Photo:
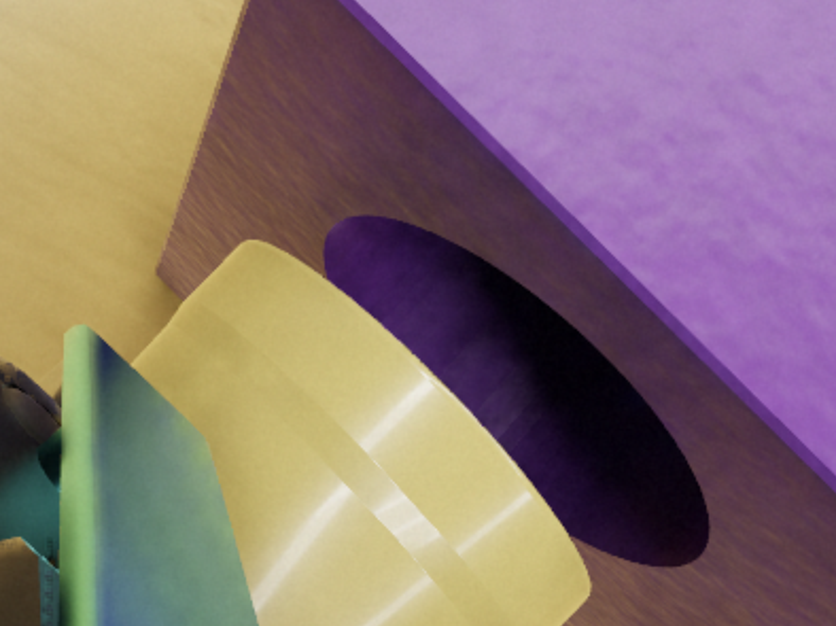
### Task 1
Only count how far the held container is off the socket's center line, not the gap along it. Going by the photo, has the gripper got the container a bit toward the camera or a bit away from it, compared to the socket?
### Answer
A bit toward the camera, 6.3 mm.
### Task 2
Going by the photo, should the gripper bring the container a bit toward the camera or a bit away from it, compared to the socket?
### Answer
A bit away from the camera, 6.3 mm.
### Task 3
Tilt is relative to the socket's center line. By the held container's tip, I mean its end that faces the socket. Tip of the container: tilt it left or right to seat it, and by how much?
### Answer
Left by 3°
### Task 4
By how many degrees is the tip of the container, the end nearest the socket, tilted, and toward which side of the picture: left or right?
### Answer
3° to the right
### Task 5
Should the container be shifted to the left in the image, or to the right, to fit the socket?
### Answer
It should be shifted to the right.
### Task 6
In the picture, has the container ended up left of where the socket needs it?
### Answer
Yes
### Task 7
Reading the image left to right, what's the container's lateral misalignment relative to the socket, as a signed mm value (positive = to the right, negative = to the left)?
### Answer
-5.3 mm
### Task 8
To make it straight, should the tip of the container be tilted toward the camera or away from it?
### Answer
The tip should be tilted 6° away from the camera.
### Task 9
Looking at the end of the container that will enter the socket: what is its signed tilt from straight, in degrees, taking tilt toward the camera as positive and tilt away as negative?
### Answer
6°
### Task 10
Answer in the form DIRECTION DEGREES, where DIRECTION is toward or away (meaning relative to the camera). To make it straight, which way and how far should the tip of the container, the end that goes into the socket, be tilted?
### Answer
away 6
